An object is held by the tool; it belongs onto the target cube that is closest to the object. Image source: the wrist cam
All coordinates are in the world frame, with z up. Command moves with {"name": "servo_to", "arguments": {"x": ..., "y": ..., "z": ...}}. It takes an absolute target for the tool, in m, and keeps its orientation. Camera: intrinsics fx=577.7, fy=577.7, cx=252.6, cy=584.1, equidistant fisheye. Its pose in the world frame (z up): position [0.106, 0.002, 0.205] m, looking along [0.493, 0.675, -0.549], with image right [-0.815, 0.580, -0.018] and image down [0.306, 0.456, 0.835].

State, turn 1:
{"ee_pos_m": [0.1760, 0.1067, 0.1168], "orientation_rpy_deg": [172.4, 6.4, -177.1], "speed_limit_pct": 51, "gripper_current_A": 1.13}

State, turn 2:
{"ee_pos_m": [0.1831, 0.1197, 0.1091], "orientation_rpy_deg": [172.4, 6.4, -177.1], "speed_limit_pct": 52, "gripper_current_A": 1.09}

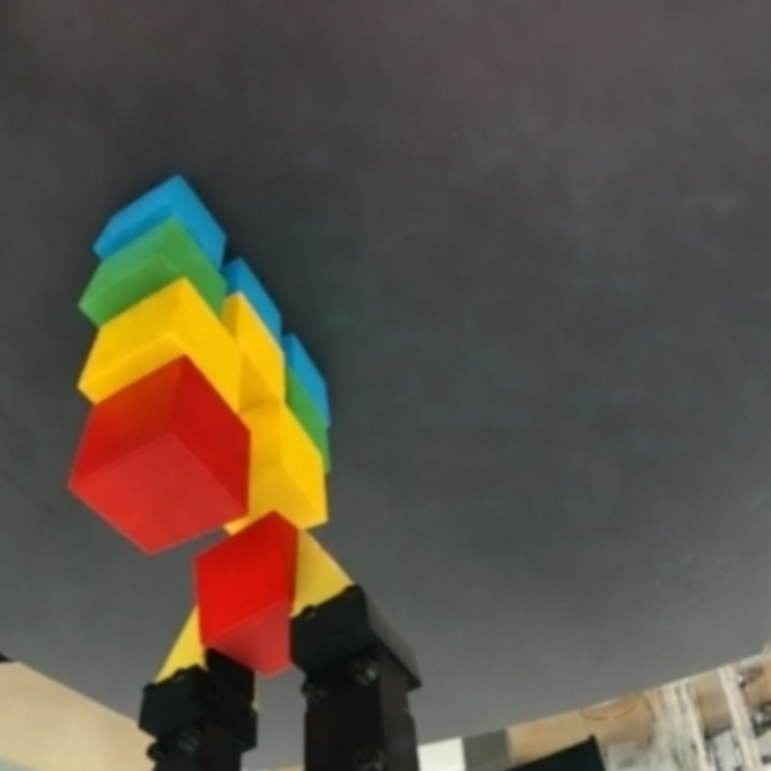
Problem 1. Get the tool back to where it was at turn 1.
{"name": "servo_to", "arguments": {"x": 0.1760, "y": 0.1067, "z": 0.1168}}

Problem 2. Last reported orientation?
[172.4, 6.4, -177.1]

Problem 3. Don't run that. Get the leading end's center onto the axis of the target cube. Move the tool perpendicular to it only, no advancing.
{"name": "servo_to", "arguments": {"x": 0.1813, "y": 0.1158, "z": 0.1091}}

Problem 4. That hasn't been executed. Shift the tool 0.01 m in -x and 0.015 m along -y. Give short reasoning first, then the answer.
Now at [0.1831, 0.1197, 0.1091]
Move by [-0.0100, -0.0150, 0.0000]
x: 0.1831 - 0.0100 = 0.1731
y: 0.1197 - 0.0150 = 0.1047
z: 0.1091 + 0.0000 = 0.1091
So: {"name": "servo_to", "arguments": {"x": 0.1731, "y": 0.1047, "z": 0.1091}}
